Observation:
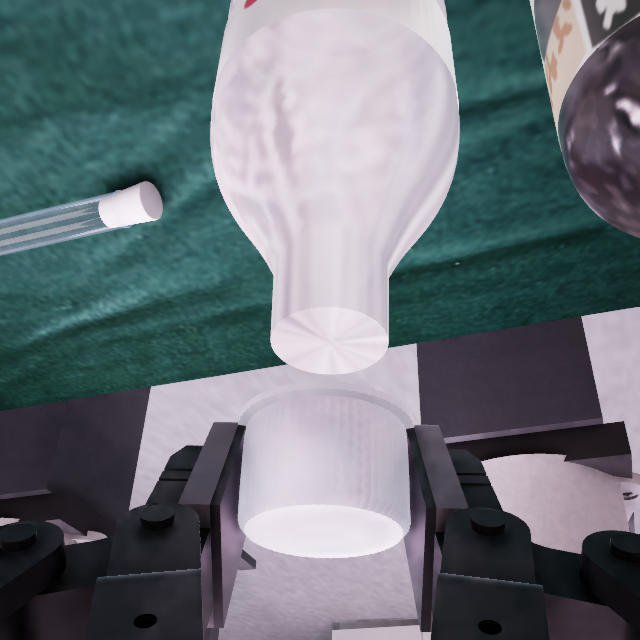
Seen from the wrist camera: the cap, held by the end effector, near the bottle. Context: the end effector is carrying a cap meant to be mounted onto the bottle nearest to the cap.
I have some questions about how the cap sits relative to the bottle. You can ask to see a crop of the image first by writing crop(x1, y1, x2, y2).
crop(130, 210, 510, 590)
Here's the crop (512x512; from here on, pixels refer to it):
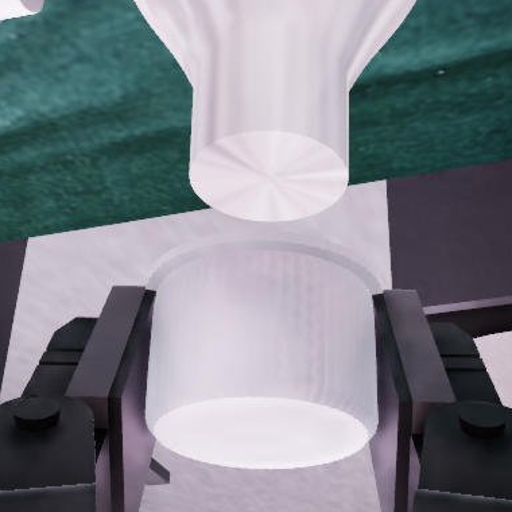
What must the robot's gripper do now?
Move the cap 4.8 mm farther from the camera. Then slide it straight on.
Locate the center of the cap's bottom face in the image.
[264, 288]
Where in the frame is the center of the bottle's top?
[268, 179]
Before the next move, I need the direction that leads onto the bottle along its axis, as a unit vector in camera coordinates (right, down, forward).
[0.03, -0.81, 0.58]
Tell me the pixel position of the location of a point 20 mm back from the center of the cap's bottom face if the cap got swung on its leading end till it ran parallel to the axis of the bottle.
[261, 420]
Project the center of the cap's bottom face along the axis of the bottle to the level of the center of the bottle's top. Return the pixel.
[267, 162]
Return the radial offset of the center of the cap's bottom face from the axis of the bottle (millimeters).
4.8 mm
